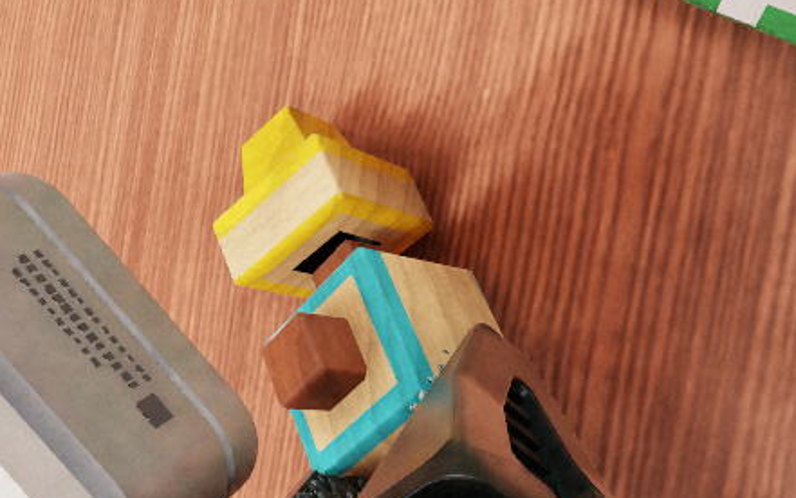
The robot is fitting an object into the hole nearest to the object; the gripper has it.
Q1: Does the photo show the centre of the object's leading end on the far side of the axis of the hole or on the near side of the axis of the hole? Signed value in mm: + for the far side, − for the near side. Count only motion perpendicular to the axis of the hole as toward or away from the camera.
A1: -0.2

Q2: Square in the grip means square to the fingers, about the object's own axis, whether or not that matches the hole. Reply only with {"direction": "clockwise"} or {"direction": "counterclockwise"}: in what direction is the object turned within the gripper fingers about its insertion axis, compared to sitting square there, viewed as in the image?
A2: {"direction": "counterclockwise"}

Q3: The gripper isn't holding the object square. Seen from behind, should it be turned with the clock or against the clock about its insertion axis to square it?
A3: It should be turned with the clock.

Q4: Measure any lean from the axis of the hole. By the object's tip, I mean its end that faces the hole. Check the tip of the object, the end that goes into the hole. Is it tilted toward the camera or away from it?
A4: Away from it

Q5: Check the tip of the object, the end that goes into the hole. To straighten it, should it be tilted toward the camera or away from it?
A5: Toward the camera

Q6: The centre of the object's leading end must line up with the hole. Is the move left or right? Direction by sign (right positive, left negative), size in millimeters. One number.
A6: -1.9

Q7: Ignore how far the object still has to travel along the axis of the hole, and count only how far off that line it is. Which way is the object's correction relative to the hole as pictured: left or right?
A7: Left
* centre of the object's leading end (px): (349, 259)
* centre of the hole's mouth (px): (338, 256)
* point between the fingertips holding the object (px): (439, 392)
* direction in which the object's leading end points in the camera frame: [-0.37, -0.83, 0.42]
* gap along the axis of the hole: 1.8 mm
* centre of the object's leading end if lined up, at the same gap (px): (341, 263)
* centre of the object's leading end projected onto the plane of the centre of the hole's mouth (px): (346, 252)
